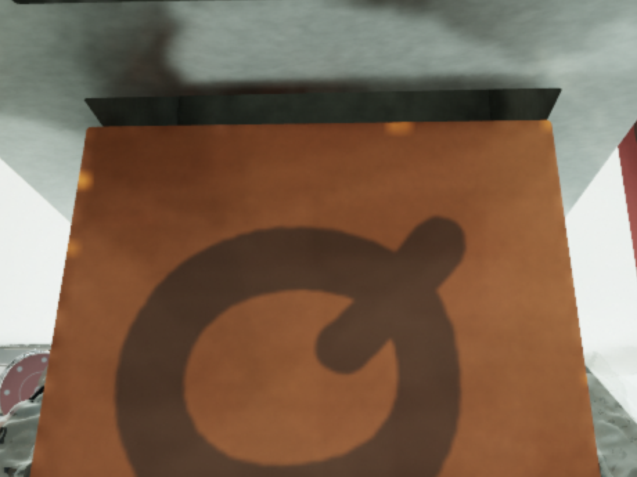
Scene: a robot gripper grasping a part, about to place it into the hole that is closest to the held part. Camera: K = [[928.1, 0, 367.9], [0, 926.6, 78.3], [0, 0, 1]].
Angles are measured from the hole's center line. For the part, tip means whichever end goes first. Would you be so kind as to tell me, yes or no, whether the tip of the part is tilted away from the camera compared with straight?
Yes
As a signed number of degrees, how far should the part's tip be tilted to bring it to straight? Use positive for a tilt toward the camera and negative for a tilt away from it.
+8°
